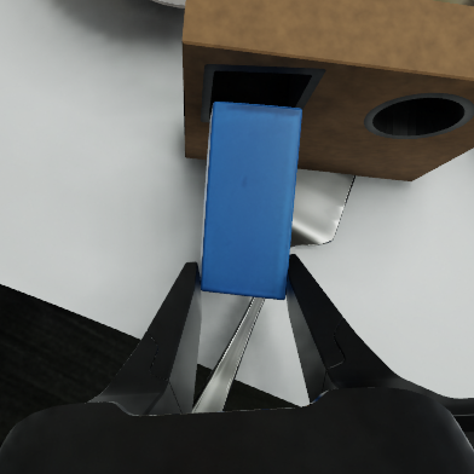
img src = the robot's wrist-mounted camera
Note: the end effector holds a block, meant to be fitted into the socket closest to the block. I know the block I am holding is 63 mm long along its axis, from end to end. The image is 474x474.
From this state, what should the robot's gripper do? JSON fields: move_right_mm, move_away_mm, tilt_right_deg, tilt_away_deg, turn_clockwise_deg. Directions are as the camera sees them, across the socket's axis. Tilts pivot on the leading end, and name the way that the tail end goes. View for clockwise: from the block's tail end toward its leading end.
{"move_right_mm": 0.7, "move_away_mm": -2.9, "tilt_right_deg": 1, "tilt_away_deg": -11, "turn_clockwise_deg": 0}

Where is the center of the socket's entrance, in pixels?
(254, 99)

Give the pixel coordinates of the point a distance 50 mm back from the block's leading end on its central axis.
(239, 253)

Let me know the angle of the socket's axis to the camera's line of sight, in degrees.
63°

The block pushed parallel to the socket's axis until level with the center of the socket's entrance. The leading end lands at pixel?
(252, 103)

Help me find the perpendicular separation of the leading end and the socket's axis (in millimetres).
3.0 mm
